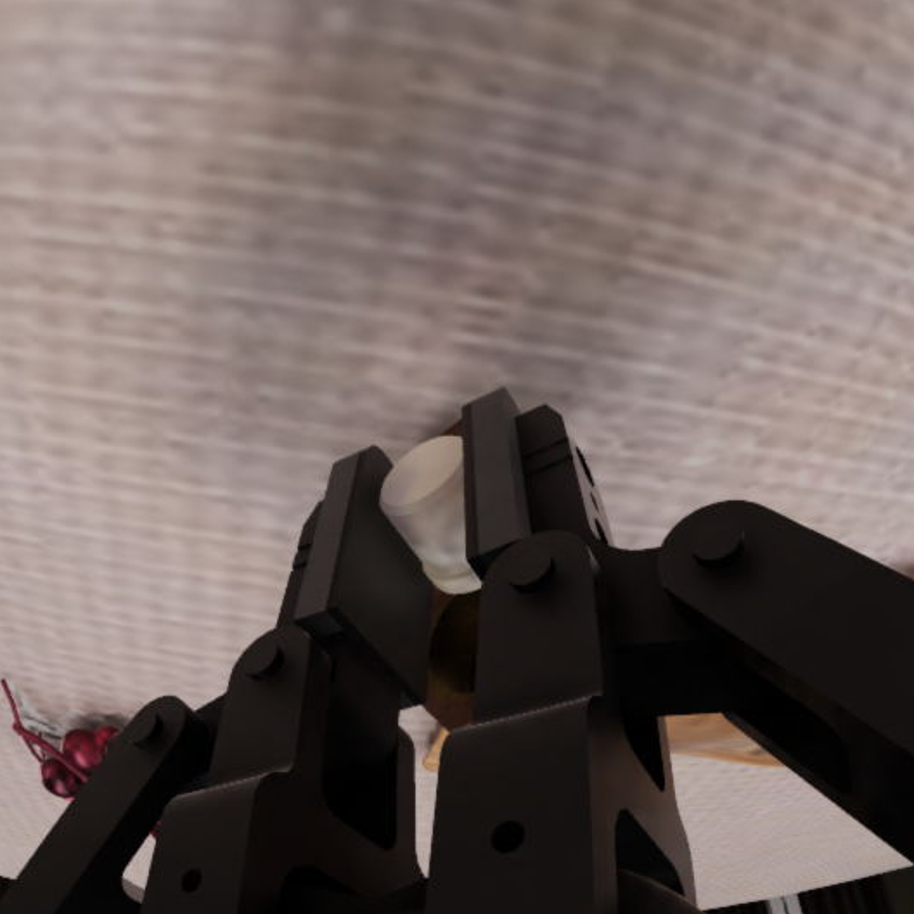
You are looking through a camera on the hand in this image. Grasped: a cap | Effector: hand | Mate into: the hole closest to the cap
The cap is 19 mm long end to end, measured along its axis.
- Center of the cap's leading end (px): (478, 553)
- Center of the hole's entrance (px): (477, 633)
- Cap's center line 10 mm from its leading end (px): (449, 509)
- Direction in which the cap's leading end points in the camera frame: [0.48, 0.76, 0.44]
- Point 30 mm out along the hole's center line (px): (350, 548)
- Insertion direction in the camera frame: [0.66, 0.58, 0.48]
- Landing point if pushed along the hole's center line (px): (522, 586)
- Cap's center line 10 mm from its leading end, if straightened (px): (437, 521)
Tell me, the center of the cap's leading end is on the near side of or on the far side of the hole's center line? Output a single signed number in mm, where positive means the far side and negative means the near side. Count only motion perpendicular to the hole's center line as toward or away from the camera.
-2.1
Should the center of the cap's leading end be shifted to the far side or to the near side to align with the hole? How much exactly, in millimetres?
Far side, 2.1 mm
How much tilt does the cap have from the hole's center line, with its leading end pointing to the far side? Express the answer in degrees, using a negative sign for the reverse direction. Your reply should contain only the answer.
1.0
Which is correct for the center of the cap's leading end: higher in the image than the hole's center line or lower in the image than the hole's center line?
Higher
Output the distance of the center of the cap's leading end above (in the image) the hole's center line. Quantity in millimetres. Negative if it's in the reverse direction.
11.0
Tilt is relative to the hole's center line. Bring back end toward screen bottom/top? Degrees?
Toward screen bottom, 14.8°
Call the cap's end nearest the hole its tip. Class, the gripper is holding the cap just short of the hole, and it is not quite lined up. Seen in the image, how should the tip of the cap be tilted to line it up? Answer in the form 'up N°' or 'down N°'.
up 14.8°
